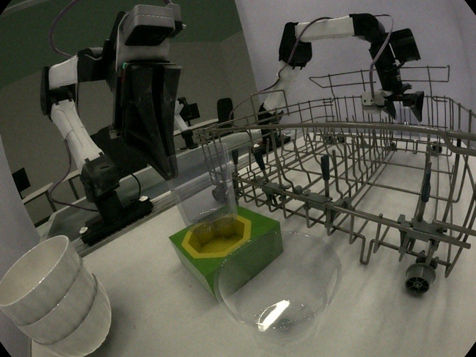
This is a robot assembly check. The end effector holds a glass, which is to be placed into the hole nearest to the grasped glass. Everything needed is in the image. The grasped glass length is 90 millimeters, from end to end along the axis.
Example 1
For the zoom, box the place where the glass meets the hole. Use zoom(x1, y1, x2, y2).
zoom(130, 110, 300, 280)
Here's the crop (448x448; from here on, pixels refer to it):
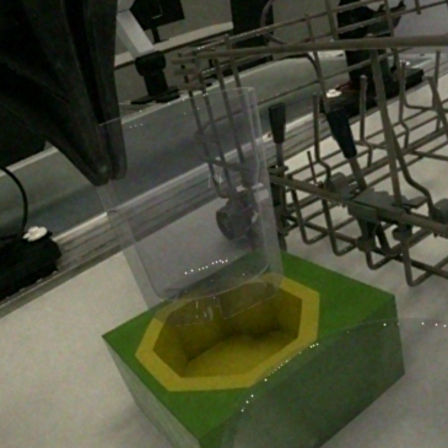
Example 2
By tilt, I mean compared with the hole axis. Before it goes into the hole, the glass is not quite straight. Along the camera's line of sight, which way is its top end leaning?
Away from the camera
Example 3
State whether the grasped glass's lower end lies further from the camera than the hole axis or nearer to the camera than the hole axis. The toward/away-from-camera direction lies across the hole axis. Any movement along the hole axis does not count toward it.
further
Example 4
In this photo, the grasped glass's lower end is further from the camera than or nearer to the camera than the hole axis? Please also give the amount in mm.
further, 11.6 mm
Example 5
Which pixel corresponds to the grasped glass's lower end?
(218, 297)
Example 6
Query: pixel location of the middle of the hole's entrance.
(227, 325)
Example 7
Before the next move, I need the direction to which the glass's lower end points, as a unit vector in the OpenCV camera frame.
[0.25, 0.96, 0.11]
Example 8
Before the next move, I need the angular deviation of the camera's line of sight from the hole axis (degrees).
56°
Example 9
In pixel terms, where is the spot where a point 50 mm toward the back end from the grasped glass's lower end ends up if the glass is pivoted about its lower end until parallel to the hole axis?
(187, 203)
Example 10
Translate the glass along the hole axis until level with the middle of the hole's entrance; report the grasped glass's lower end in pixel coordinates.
(223, 312)
